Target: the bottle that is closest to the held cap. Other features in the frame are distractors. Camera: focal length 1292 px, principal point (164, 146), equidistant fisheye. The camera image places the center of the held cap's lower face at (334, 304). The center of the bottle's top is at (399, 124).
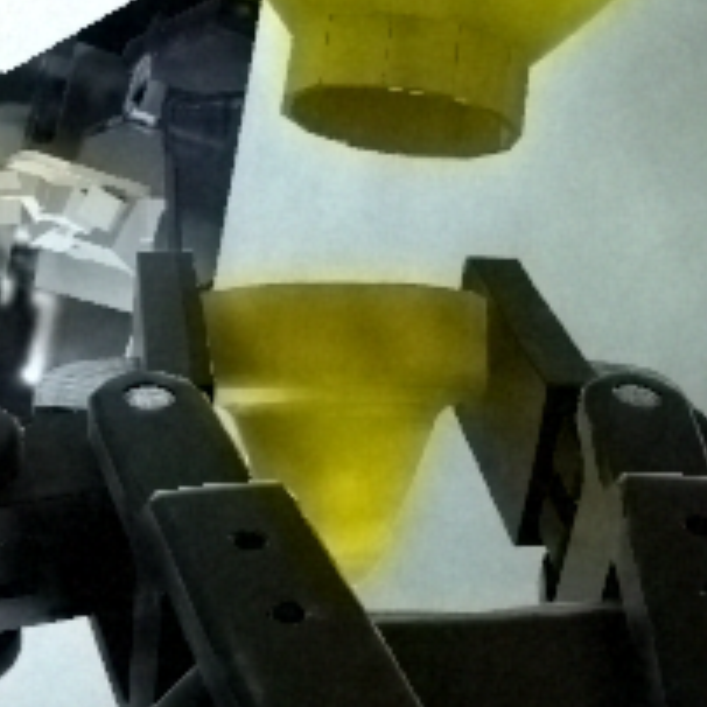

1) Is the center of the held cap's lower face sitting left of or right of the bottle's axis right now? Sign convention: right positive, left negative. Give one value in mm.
-5

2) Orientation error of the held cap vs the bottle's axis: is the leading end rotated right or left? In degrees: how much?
Left, 9°

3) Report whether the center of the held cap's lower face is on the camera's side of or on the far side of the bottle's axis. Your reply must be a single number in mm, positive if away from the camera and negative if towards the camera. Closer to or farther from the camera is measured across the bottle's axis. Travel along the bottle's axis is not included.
-2

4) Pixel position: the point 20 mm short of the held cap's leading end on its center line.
(334, 462)

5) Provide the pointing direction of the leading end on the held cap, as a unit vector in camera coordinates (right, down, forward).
[0.02, -0.97, 0.26]

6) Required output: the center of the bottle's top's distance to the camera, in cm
17.1 cm

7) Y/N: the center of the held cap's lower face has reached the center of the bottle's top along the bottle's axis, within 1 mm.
No

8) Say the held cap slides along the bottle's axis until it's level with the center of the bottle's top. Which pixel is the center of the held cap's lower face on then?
(362, 114)
